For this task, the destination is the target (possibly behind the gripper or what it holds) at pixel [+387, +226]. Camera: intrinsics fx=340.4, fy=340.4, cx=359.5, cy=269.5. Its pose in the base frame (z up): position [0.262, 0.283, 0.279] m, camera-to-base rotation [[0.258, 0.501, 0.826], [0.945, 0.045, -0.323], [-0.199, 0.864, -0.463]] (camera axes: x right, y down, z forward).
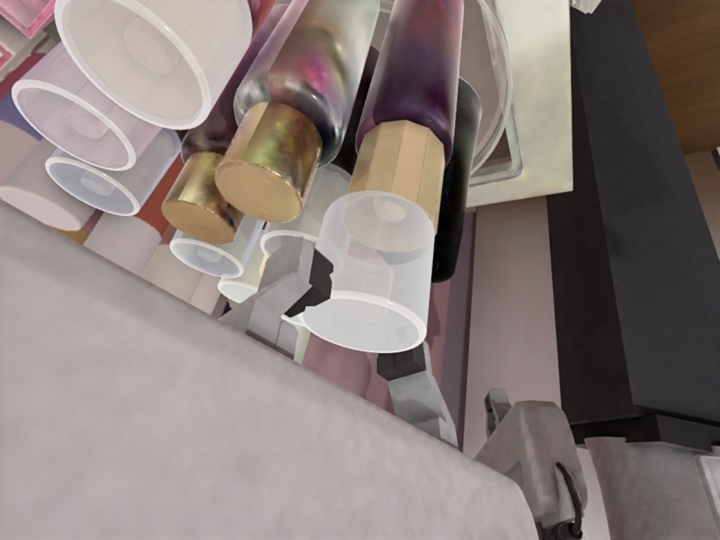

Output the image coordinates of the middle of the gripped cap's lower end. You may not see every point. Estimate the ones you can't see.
(378, 232)
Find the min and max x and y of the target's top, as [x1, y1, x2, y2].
[340, 193, 436, 252]
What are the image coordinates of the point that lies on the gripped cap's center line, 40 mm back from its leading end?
(361, 313)
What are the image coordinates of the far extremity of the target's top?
(381, 251)
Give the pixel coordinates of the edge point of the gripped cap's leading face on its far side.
(372, 262)
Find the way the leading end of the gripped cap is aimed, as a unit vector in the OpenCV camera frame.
[0.18, -0.82, 0.54]
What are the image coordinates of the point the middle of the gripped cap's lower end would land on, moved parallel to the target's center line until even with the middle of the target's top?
(379, 225)
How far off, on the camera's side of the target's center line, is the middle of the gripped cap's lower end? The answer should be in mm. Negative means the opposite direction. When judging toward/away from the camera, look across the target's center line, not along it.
-0.3
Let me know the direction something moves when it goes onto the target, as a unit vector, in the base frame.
[0.00, 0.00, -1.00]
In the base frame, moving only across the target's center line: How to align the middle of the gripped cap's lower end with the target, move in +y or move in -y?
+y
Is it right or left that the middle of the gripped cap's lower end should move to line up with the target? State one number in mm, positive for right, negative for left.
3.6
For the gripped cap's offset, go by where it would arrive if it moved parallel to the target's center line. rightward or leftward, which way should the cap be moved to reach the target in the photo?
rightward
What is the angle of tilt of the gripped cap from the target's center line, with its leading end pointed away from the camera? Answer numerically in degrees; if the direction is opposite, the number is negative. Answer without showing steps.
5
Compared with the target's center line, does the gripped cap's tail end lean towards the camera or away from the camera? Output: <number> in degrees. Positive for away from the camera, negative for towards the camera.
-5
